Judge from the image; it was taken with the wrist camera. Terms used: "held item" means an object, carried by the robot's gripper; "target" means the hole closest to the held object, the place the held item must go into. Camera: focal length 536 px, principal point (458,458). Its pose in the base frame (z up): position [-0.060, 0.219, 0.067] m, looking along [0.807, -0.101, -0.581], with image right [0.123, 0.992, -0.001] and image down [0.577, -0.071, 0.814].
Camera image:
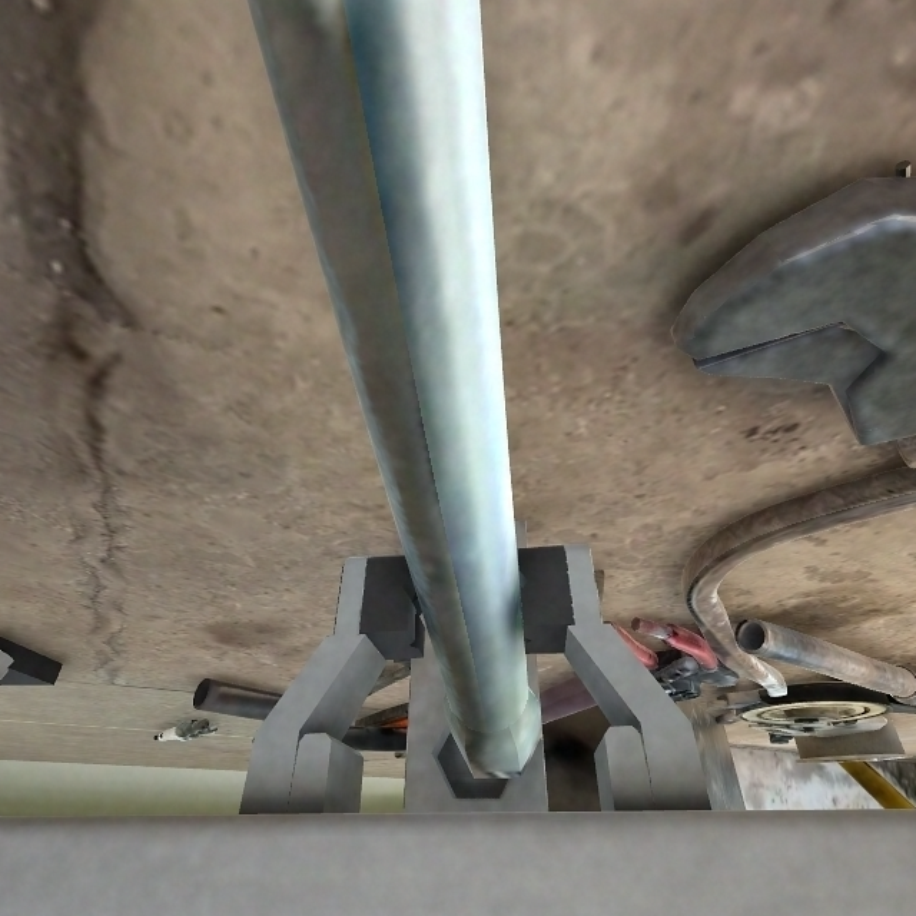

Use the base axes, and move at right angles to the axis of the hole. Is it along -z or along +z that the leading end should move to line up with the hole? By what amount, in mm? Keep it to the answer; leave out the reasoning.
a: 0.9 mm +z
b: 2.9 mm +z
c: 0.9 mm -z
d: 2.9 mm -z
a
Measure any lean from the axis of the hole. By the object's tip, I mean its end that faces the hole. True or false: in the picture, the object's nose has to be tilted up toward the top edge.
True
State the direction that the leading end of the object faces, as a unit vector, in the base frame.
[0.97, 0.00, 0.23]
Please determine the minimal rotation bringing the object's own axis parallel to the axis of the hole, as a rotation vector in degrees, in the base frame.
[0, 13, 0]
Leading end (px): (497,736)
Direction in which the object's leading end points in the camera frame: [0.12, 0.75, 0.65]
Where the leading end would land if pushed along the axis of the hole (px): (502,749)
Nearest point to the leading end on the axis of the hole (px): (467,740)
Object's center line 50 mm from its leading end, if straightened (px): (483,702)
